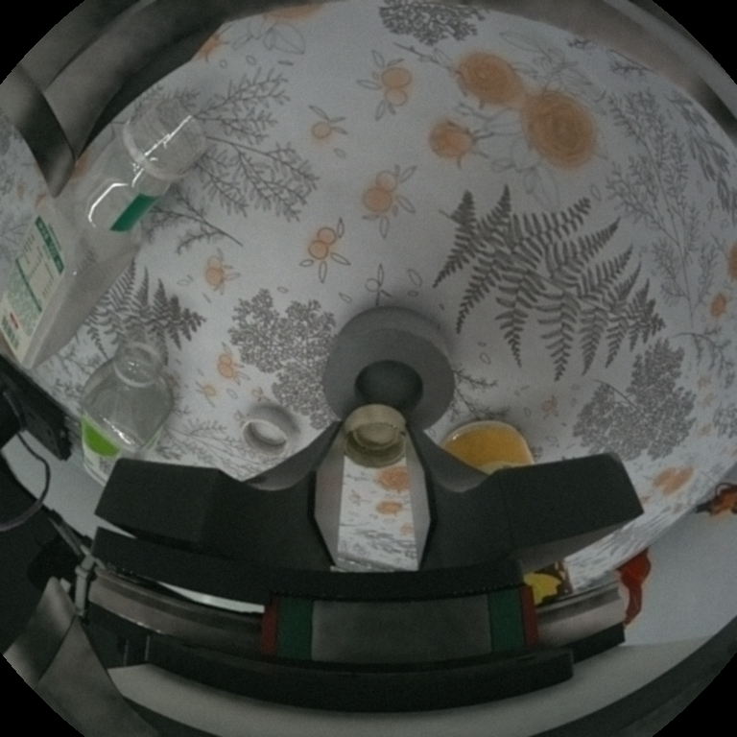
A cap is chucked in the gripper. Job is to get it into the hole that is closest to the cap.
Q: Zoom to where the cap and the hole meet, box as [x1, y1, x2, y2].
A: [270, 310, 460, 500]
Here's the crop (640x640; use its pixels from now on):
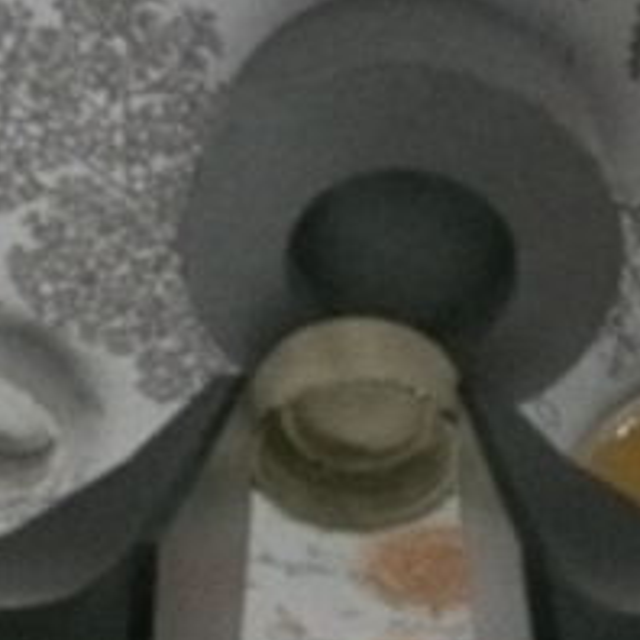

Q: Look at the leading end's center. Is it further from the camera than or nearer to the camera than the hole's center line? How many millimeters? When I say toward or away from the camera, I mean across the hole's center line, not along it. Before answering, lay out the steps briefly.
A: Leading end at (357, 399), hole at (400, 271)
Gap along the axis ≈ 5.5 mm
Pushed straight in, it lands at (360, 375)
Its miss has a component of 106.7 px further from the camera
Scale that way ≈ 5.5 px/mm
Offset = 106.7 / 5.5 = 19.4 mm
Answer: 19.4 mm further

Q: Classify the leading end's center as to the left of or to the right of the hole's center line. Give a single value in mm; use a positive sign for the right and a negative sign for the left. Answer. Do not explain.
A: -4.6

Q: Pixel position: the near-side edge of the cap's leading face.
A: (363, 316)

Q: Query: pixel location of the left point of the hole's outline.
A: (283, 262)

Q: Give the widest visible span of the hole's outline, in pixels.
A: 235

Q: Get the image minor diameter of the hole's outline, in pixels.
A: 193

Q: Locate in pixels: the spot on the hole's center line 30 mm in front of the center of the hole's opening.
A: (391, 417)

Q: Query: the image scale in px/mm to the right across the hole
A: 7.2

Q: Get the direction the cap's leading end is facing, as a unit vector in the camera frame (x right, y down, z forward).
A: [0.03, -0.51, 0.86]

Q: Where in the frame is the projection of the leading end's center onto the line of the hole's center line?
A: (398, 294)

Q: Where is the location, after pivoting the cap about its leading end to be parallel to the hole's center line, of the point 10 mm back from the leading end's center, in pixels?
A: (352, 446)
